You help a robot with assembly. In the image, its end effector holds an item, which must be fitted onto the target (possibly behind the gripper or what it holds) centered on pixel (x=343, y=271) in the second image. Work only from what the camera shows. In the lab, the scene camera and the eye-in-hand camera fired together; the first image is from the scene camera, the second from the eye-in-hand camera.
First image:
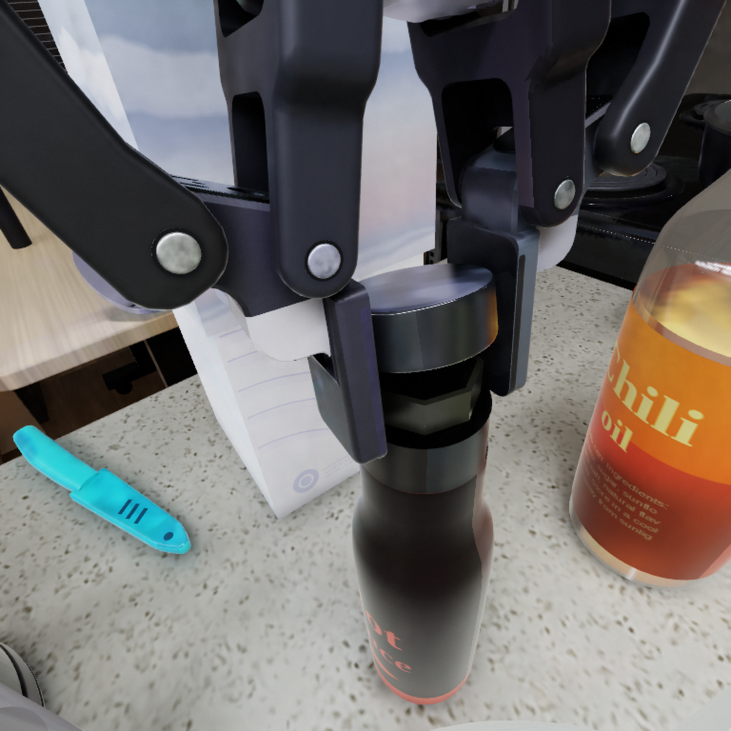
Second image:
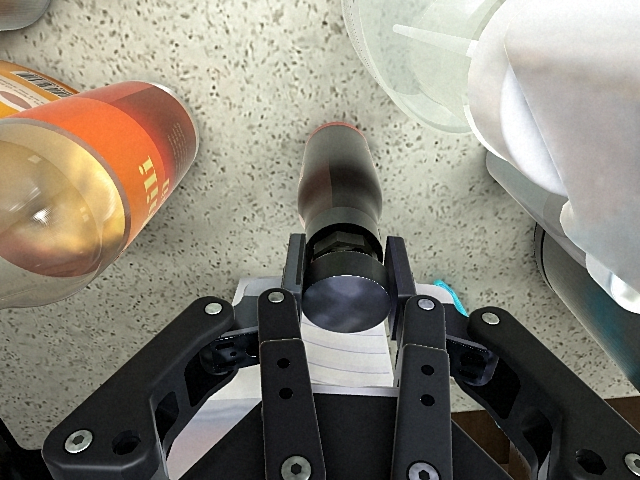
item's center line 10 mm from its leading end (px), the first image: (412, 295)
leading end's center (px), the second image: (345, 280)
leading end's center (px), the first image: (419, 340)
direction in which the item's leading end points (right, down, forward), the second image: [0.04, -0.67, 0.74]
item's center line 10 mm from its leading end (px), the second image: (345, 301)
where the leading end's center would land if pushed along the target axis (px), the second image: (345, 271)
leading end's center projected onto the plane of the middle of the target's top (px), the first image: (419, 364)
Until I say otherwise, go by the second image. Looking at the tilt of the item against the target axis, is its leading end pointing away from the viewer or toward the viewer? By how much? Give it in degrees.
15° toward
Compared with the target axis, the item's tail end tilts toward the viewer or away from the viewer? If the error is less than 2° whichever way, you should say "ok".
away
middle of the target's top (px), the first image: (421, 363)
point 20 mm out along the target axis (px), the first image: (421, 282)
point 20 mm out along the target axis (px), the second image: (345, 301)
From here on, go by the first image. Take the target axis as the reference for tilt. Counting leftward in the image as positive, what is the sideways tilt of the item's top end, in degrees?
7°
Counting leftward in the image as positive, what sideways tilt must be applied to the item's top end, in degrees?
-7°
